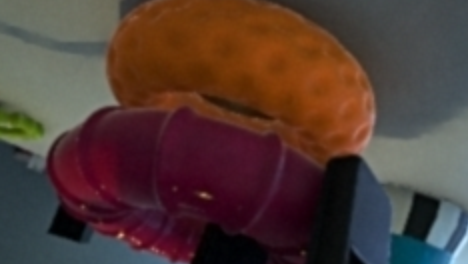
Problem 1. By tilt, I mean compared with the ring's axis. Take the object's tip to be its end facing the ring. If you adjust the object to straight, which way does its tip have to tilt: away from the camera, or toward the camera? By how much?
Toward the camera, 12 degrees
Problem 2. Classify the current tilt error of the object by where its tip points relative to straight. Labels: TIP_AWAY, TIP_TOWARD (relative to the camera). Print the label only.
TIP_AWAY
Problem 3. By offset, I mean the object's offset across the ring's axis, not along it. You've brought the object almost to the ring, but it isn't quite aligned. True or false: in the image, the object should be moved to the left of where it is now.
True
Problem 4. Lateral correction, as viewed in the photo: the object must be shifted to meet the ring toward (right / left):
Left
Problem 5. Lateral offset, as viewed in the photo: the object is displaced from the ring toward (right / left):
Right
